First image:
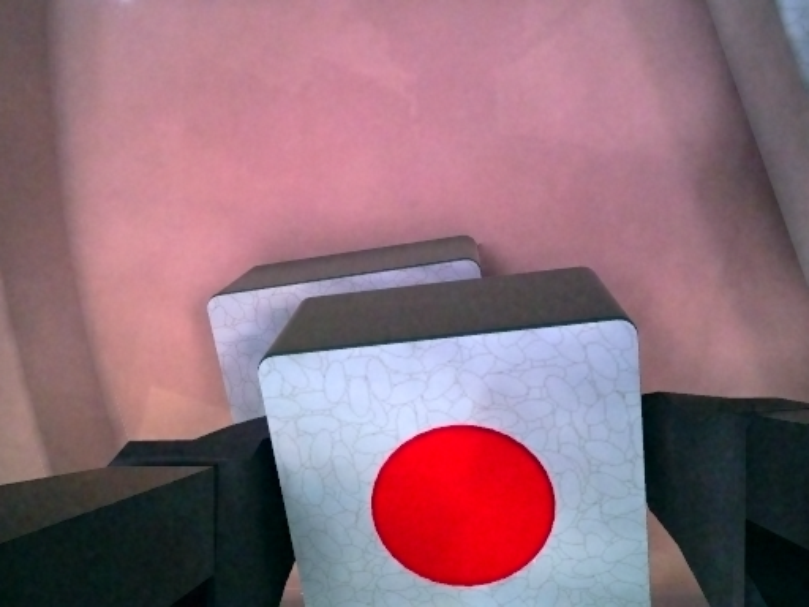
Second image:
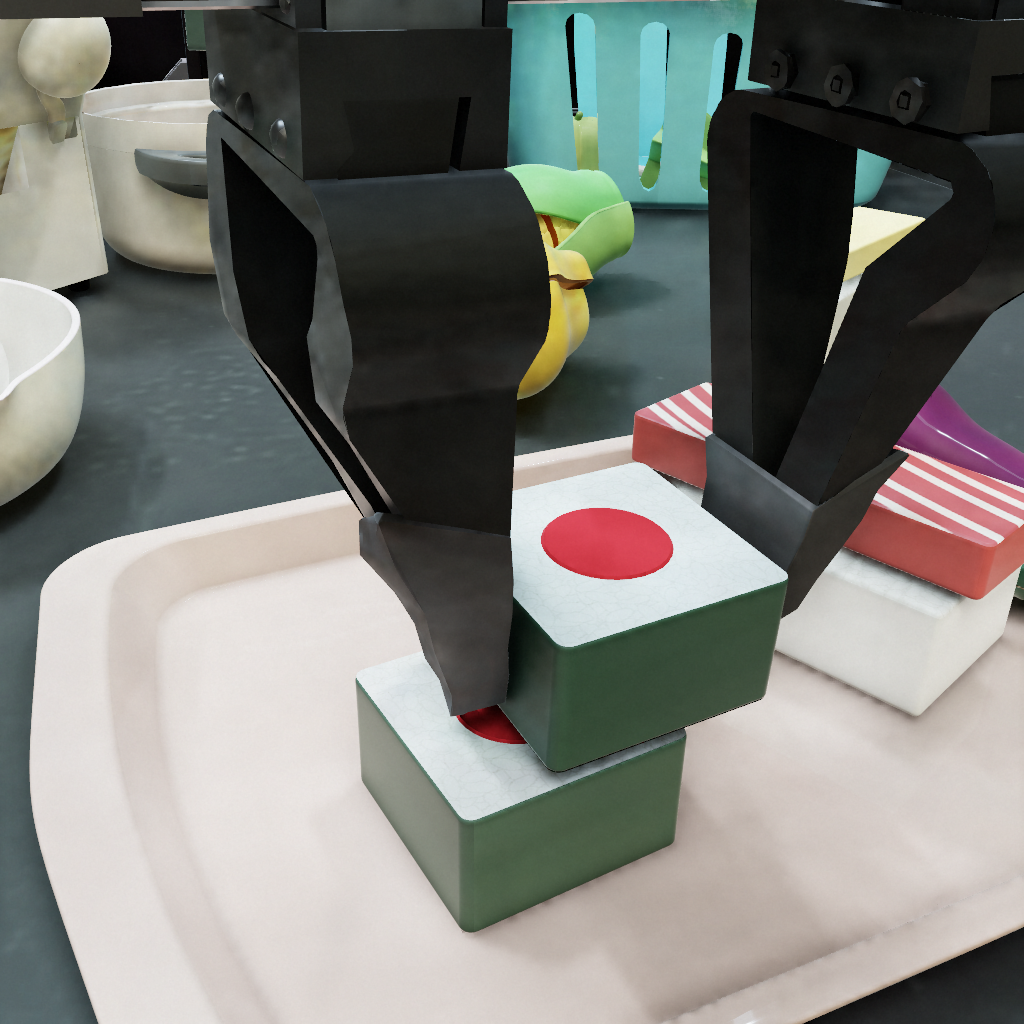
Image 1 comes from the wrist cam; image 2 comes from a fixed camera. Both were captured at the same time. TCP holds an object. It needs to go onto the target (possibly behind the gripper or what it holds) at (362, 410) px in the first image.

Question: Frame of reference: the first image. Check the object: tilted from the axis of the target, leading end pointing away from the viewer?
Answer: No
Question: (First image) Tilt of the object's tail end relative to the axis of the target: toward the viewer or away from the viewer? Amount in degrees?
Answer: 3 deg away
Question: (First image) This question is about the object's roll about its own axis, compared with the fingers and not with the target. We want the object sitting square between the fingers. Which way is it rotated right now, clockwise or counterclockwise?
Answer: Right now it's rotated counterclockwise, by 2°.
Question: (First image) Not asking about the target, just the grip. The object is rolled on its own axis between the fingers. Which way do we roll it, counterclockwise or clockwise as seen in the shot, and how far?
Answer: Clockwise, 2°
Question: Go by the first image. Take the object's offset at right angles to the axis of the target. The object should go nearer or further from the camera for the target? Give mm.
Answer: Further, 2.5 mm.
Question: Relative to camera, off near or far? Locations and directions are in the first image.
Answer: Near
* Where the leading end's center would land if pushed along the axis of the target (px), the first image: [460, 407]
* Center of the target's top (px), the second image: [515, 700]
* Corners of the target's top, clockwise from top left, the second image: [349, 670], [555, 606], [694, 733], [464, 824]
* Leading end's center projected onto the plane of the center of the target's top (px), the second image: [594, 679]
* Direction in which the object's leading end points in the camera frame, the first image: [0.06, -0.29, 0.96]
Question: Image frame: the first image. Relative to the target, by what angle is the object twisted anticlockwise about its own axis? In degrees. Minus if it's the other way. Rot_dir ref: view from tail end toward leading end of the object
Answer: -2
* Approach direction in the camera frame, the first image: [0.06, -0.24, 0.97]
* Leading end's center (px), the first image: [460, 417]
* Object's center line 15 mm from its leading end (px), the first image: [461, 477]
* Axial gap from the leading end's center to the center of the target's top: 3.4 mm
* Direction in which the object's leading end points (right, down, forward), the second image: [-0.04, 0.86, 0.51]
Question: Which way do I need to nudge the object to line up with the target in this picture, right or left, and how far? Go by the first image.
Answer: Left, 12.8 mm
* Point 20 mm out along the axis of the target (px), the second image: [518, 585]
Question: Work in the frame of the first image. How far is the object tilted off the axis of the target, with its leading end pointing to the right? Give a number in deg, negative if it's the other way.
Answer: -1
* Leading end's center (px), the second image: [595, 661]
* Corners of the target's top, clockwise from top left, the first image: [200, 296], [481, 255], [517, 520], [258, 548]
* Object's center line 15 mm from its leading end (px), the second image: [603, 578]
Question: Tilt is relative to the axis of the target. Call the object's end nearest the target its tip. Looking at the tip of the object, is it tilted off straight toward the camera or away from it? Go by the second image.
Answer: Away
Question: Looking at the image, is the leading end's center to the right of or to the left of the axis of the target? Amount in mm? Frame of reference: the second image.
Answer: 11.6 mm right
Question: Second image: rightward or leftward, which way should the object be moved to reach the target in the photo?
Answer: leftward
